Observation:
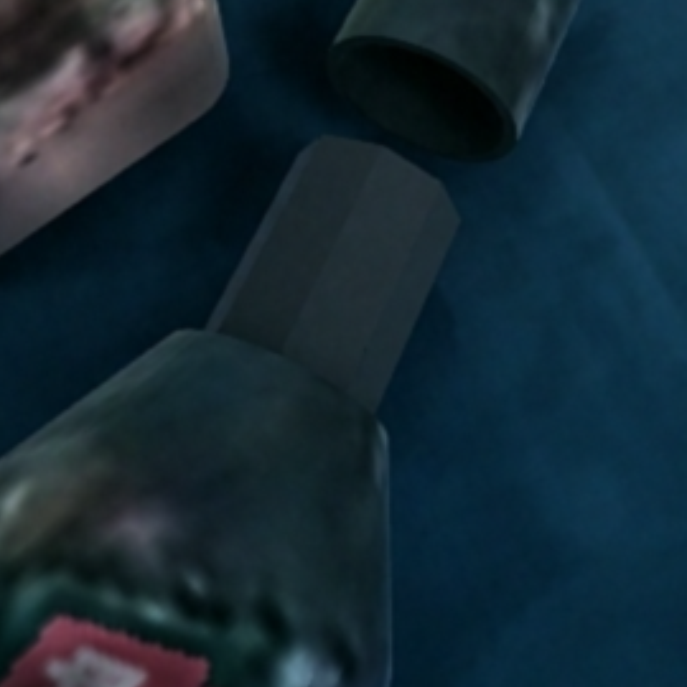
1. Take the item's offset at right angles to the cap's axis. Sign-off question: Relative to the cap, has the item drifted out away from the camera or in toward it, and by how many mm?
Out away from the camera, 1.6 mm
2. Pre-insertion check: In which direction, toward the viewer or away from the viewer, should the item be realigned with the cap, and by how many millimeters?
Toward the viewer, 1.6 mm
